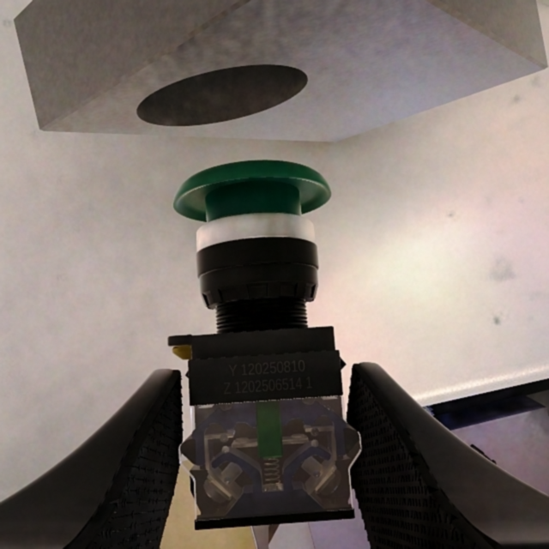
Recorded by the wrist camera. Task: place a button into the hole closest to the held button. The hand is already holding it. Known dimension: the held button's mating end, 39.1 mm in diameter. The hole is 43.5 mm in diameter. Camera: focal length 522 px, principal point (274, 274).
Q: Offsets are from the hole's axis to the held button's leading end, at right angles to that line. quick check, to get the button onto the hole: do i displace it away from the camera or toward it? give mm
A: away from the camera, 2.4 mm

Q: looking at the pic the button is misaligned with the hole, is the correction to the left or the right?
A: to the left

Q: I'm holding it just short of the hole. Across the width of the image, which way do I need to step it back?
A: To the left.

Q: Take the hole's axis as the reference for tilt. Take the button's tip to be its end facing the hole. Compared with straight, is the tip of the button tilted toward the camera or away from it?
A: The tip is tilted 12° away from the camera.

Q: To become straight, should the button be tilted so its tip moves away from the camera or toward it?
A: It should be tilted so its tip moves toward the camera.

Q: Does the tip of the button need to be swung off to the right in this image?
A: No.

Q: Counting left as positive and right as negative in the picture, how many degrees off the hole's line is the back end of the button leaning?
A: 8°
